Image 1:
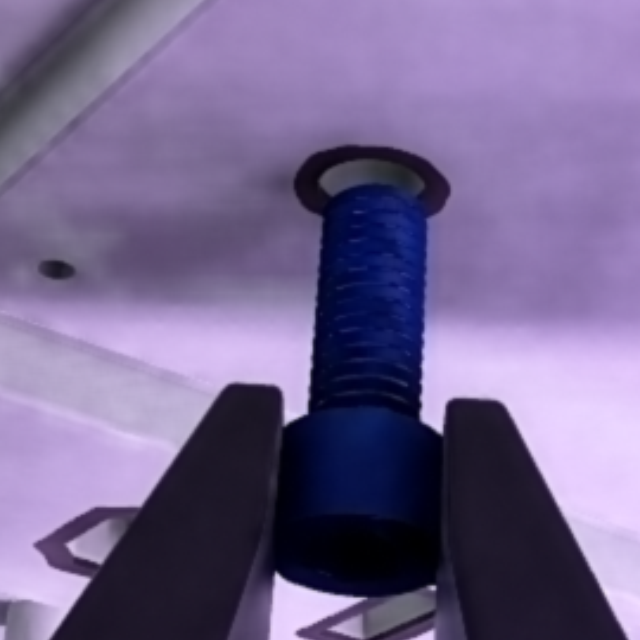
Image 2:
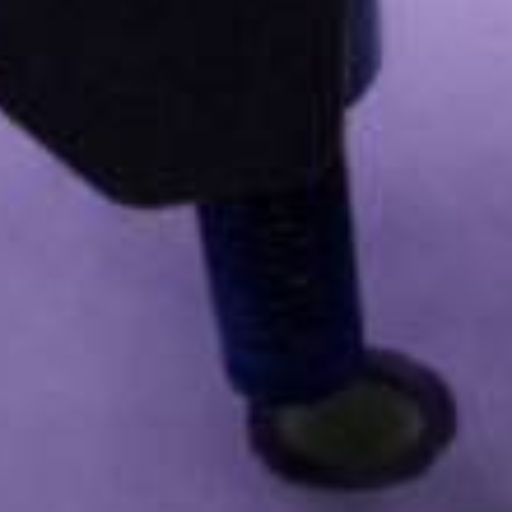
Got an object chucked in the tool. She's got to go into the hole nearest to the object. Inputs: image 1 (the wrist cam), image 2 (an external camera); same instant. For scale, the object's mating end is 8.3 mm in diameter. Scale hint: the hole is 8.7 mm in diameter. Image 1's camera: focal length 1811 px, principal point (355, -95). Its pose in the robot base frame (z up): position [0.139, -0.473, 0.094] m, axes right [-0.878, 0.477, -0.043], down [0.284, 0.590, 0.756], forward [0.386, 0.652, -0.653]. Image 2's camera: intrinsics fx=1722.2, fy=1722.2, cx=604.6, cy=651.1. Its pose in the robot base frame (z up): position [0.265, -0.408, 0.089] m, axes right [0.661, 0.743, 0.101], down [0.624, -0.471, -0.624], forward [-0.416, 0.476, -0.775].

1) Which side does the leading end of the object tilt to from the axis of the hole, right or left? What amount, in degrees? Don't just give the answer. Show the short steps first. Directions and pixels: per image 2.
Leading end at (295, 360)
10 mm back along its center line: (276, 225)
If it were straight, that would be at (288, 222)
The difference has a component of 12.2 px left
At about 18.68 px/mm, that's 12.2 / 18.68 = 0.7 mm
Its rear end leans asin(0.7 / 10) = 4° that way, so its leading end points right
Answer: right, 4°

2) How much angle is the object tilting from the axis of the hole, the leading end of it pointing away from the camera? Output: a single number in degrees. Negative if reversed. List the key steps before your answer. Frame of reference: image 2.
If it were straight, the object would be seen about 48° from end-on
It's seen about 47° from end-on
Its rear end leans 48 - 47 = 1° towards the camera, so its leading end points away from the camera
Answer: 1

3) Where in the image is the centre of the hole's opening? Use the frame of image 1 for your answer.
(371, 188)

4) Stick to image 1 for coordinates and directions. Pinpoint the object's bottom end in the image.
(375, 214)

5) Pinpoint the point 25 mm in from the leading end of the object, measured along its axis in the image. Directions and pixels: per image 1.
(358, 514)

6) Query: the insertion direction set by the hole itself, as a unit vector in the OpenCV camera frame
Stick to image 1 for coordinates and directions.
[0.04, -0.76, 0.65]

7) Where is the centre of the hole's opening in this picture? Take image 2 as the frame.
(351, 415)

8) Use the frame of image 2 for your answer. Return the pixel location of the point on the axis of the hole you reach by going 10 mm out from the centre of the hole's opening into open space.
(349, 286)

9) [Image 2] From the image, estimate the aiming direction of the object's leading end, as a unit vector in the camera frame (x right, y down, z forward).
[-0.04, 0.60, 0.80]

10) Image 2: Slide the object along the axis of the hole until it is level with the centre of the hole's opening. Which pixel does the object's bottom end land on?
(298, 414)

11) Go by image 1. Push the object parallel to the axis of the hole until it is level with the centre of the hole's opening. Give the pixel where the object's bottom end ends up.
(377, 167)

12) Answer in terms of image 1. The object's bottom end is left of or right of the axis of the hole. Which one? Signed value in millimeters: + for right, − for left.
0.4

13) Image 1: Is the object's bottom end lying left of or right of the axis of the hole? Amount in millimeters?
right, 0.4 mm
